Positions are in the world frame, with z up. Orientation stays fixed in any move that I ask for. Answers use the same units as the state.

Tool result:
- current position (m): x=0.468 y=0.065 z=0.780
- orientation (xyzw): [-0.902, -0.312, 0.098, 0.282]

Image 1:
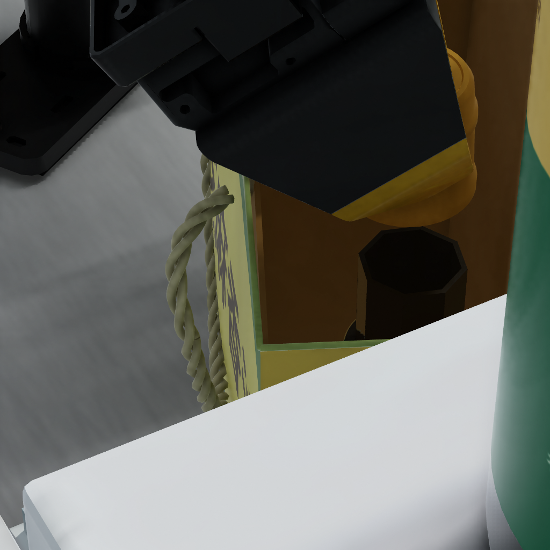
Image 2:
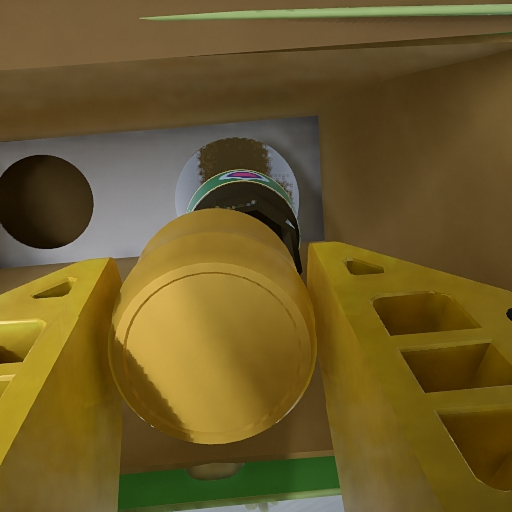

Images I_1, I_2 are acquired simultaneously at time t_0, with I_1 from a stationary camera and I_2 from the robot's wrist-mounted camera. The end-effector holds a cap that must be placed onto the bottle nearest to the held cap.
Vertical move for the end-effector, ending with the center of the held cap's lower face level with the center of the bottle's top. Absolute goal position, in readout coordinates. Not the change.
x=0.468 y=0.065 z=0.760

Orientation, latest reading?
[-0.902, -0.312, 0.098, 0.282]
